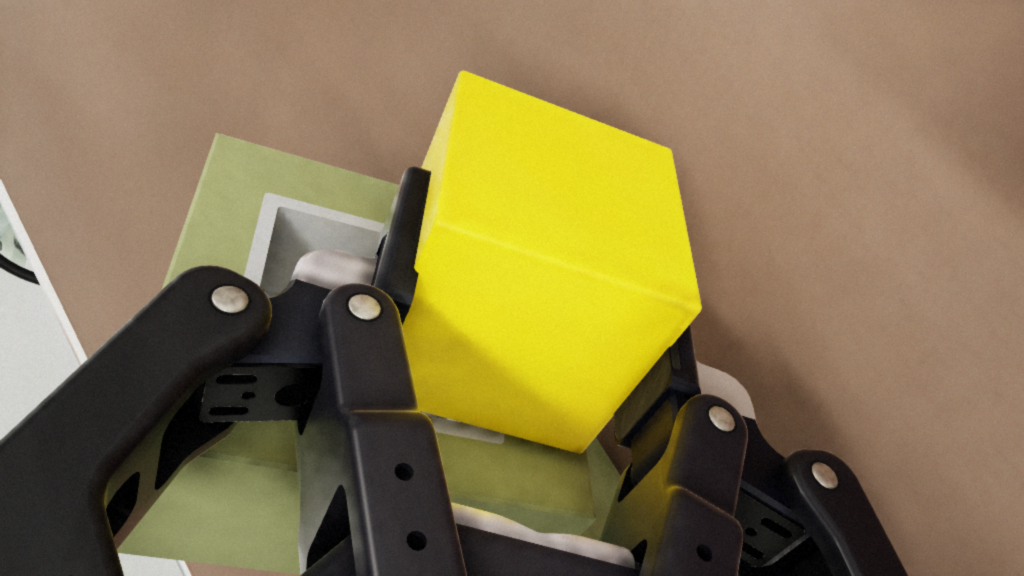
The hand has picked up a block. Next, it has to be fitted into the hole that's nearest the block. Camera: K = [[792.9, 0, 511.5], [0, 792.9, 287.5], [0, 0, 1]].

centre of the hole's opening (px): (377, 310)
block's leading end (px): (481, 339)
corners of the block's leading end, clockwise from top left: (393, 236), (576, 295), (582, 456), (358, 396)
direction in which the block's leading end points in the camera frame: [-0.38, 0.66, 0.65]
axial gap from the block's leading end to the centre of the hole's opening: 2 mm
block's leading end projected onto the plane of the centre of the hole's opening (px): (478, 344)
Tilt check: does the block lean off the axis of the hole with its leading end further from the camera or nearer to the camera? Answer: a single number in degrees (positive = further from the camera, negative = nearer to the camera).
1
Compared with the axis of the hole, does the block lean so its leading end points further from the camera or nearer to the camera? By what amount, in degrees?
further, 1°
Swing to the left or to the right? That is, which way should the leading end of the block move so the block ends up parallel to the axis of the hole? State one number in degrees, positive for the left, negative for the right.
1
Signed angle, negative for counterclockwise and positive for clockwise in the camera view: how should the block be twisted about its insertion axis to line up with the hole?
-6°
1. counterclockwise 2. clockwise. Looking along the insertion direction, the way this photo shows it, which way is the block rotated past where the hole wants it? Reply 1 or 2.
2
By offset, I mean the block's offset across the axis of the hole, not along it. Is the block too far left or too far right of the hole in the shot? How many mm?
Right, 24 mm
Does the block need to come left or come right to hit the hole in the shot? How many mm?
Left, 24 mm
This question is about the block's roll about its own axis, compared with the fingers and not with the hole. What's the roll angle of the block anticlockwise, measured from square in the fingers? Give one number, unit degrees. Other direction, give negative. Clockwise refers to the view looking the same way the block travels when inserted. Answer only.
1
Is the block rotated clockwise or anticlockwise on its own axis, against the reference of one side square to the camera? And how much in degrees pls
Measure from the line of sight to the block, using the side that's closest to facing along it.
anticlockwise, 18°
